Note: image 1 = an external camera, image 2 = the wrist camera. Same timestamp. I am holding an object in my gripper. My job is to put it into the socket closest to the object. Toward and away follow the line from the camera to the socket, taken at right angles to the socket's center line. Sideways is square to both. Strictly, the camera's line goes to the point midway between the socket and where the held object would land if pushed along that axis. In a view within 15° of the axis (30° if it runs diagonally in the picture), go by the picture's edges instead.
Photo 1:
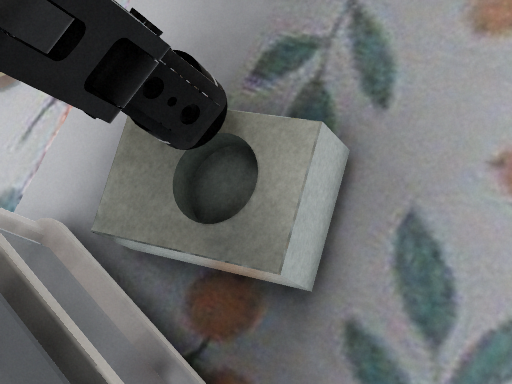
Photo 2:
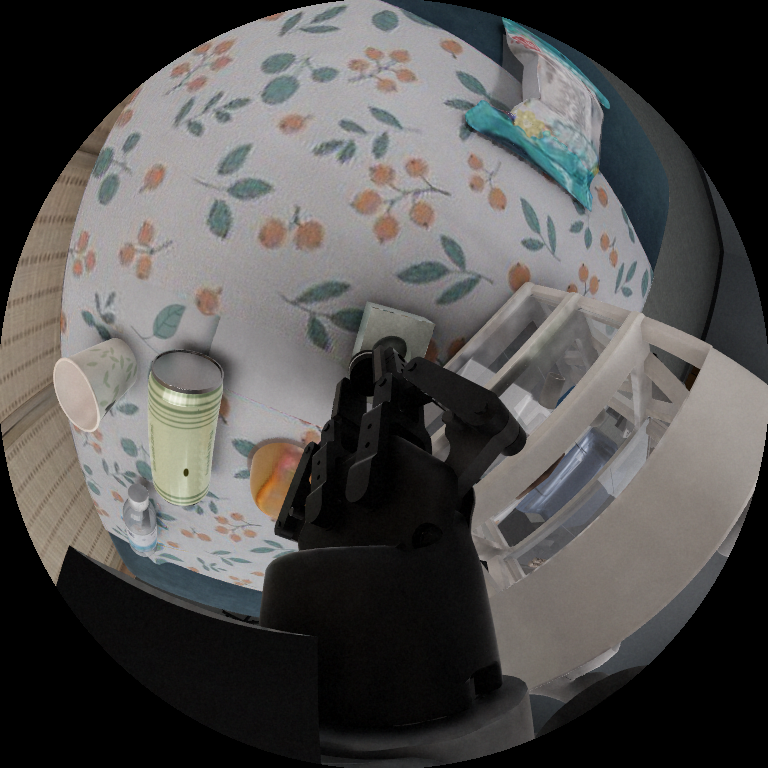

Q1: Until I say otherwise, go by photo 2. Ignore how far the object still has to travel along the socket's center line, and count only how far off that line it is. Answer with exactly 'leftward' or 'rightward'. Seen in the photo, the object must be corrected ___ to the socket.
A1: rightward

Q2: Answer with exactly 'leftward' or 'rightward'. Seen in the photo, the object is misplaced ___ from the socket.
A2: leftward

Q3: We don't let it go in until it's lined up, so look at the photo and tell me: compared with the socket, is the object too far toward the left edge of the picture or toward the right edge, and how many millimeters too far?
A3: Toward the left edge, 19.3 mm
